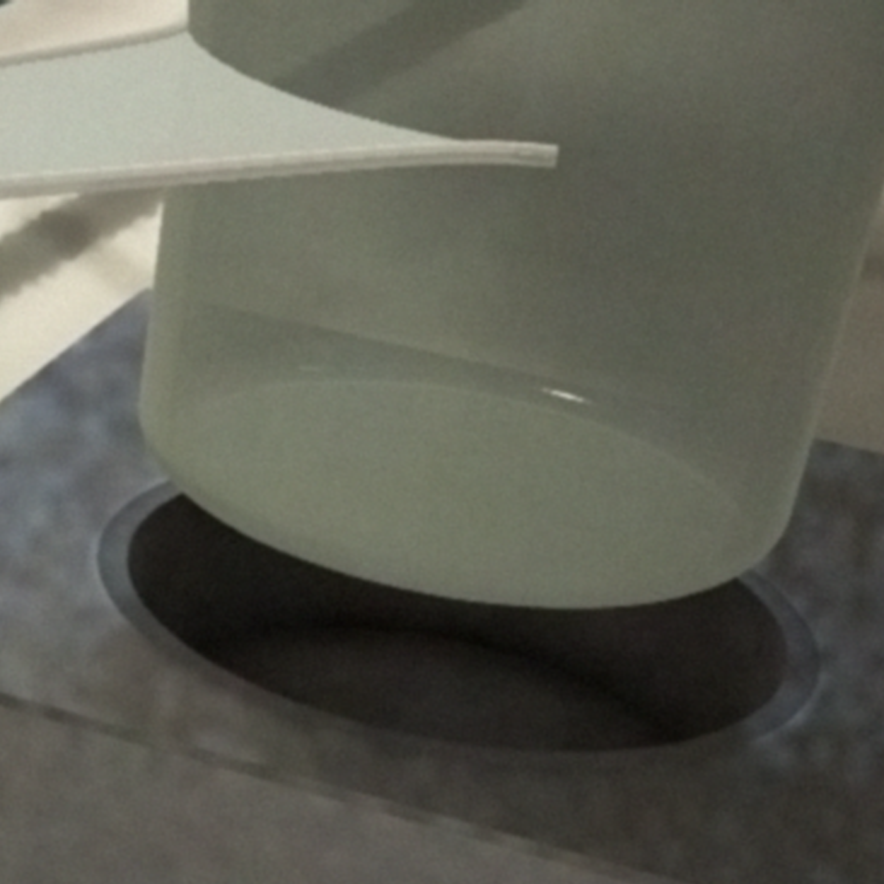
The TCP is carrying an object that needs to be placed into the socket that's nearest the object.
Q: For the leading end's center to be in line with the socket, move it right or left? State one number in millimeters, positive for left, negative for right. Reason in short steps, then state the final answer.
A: Leading end at (453,483), socket at (453,594)
Gap along the axis ≈ 7.6 mm
Pushed straight in, it lands at (434,581)
Its miss has a component of 21.7 px left
Scale that way ≈ 14.23 px/mm
Offset = 21.7 / 14.23 = 1.5 mm
Answer: -1.5
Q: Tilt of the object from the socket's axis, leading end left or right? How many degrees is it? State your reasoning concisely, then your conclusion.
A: Leading end at (453,483)
30 mm back along its center line: (539,58)
If it were straight, that would be at (535,58)
The difference has a component of 3.9 px right
At about 15.57 px/mm, that's 3.9 / 15.57 = 0.3 mm
Its tail end leans asin(0.3 / 30) = 1° that way, so its leading end points left
Answer: left, 1 deg
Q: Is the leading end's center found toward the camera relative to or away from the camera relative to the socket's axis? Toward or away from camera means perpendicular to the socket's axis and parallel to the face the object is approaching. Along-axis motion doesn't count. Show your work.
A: Leading end at (453,483), socket at (453,594)
Gap along the axis ≈ 7.6 mm
Pushed straight in, it lands at (434,581)
Its miss has a component of 9.1 px away from the camera
Scale that way ≈ 5.59 px/mm
Offset = 9.1 / 5.59 = 1.6 mm
Answer: away
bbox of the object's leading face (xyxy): [142, 369, 772, 620]
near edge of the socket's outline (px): (427,738)
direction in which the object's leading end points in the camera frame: [-0.10, 0.87, 0.47]
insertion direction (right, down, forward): [-0.09, 0.87, 0.48]
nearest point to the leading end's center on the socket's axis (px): (473,495)
